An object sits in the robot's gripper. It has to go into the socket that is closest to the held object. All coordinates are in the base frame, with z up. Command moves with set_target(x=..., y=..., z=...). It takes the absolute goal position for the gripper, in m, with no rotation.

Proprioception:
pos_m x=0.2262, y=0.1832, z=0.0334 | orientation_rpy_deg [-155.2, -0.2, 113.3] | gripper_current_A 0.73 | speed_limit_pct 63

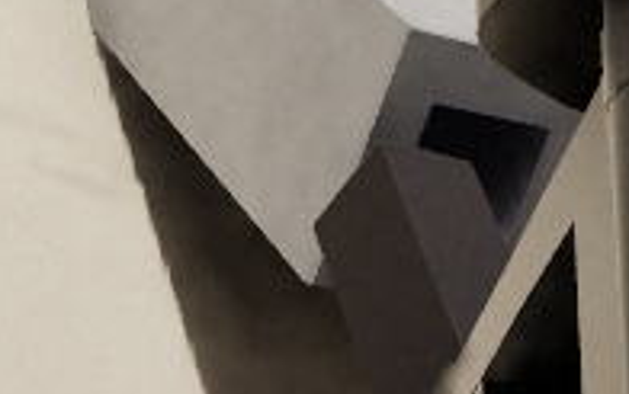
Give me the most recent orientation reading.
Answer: [-155.2, -0.2, 113.3]
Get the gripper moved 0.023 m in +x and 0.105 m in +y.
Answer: set_target(x=0.2492, y=0.2882, z=0.0334)
